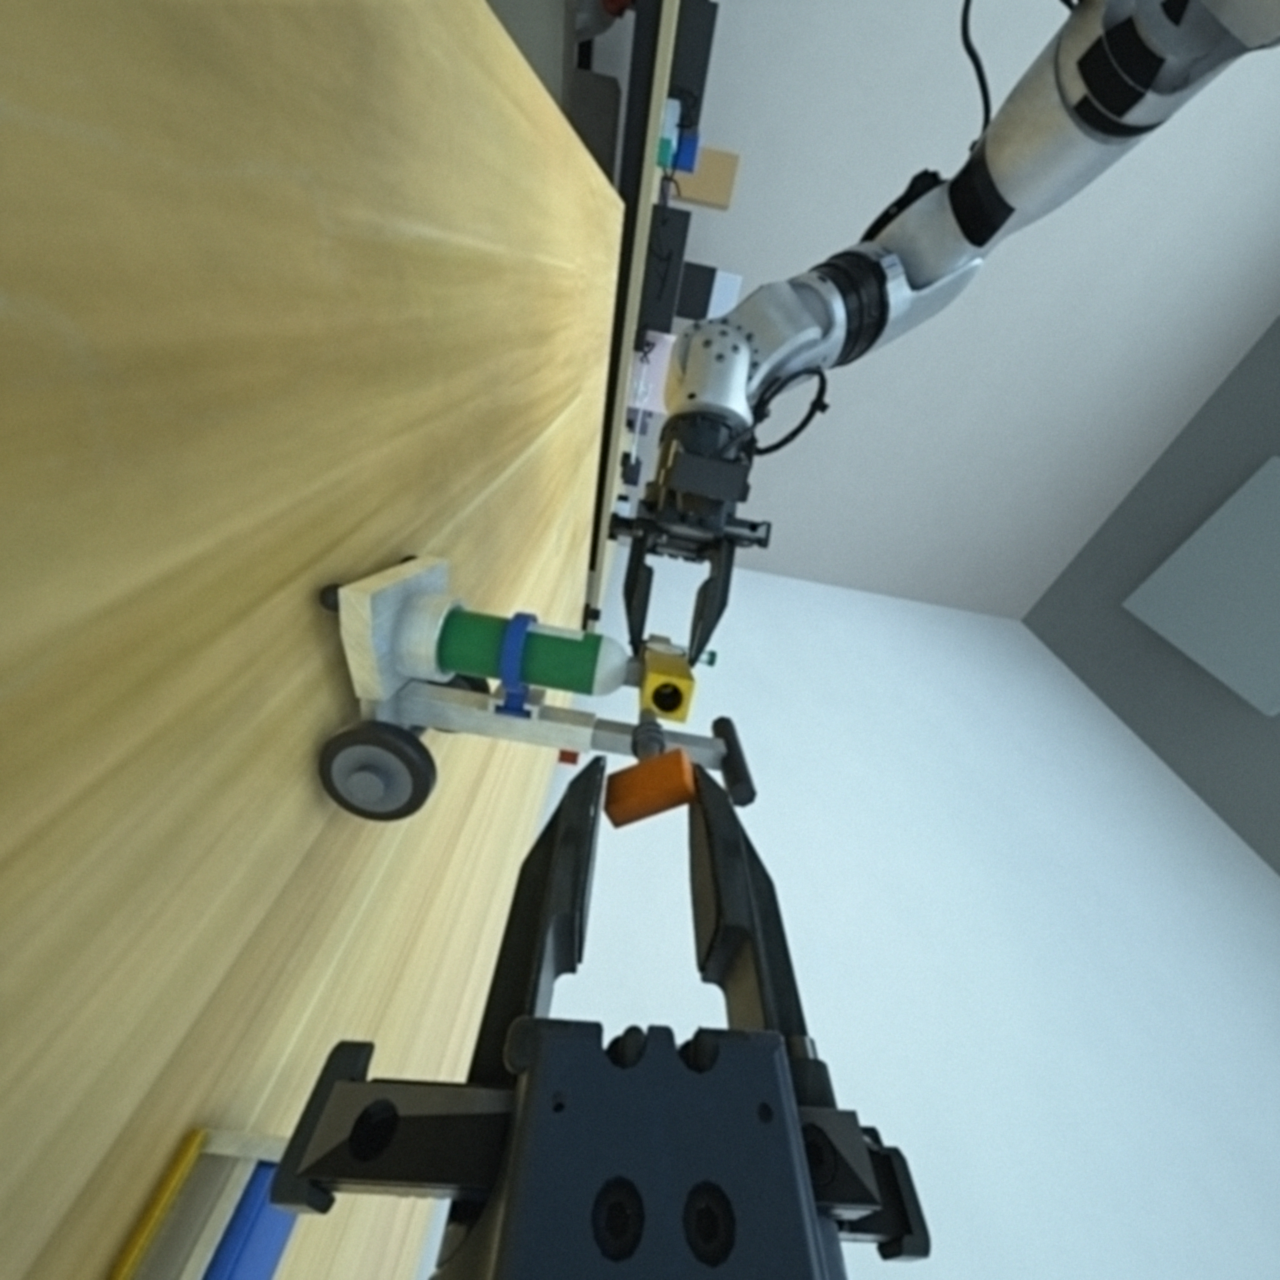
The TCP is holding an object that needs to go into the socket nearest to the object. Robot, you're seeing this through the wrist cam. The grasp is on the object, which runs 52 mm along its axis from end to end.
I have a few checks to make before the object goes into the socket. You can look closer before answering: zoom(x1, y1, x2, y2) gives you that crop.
zoom(580, 640, 710, 770)
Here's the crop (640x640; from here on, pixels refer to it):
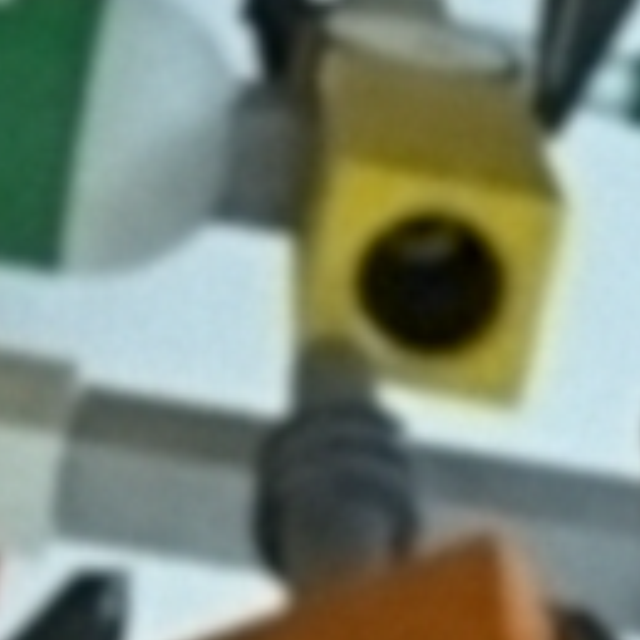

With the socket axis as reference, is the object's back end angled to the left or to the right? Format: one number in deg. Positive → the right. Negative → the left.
-1

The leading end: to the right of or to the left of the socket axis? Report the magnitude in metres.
0.0083 m left

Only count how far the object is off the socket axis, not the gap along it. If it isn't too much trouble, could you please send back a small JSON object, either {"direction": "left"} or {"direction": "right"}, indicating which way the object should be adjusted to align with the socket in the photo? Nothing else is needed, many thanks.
{"direction": "right"}

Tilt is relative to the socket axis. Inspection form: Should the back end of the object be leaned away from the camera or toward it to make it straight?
The back end should be leaned 11° toward the camera.

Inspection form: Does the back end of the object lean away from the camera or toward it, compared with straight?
The back end leans 11° away from the camera.
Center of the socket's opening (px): [430, 287]
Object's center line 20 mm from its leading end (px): [335, 493]
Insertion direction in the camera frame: [0.01, -0.20, 0.98]
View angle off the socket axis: 19°
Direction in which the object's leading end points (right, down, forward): [0.01, -0.38, 0.93]
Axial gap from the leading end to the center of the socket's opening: 0.0135 m
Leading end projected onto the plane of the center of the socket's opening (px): [331, 288]
